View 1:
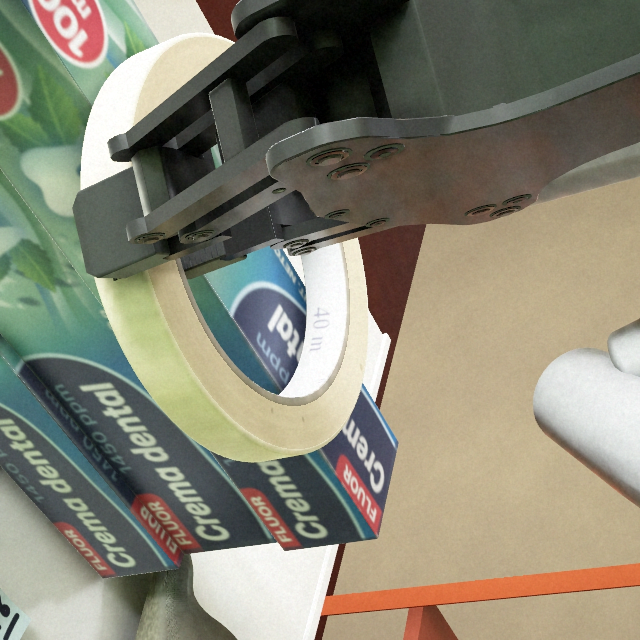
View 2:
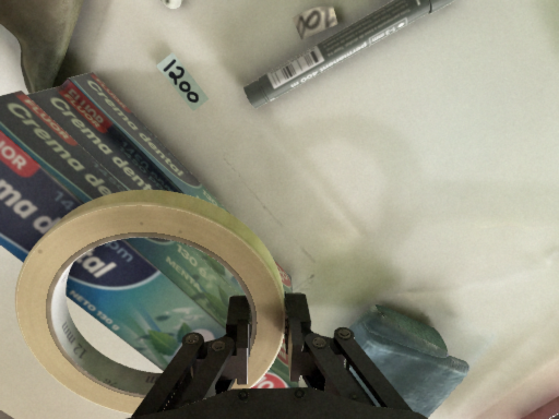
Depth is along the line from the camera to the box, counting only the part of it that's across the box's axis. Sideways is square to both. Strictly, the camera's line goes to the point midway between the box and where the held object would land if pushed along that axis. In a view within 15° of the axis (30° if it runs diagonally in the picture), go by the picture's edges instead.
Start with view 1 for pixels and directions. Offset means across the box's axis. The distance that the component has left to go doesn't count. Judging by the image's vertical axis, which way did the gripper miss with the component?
Up
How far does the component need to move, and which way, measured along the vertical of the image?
4 mm toward the bottom
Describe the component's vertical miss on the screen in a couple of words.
Too far up
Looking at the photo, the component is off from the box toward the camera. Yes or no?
Yes
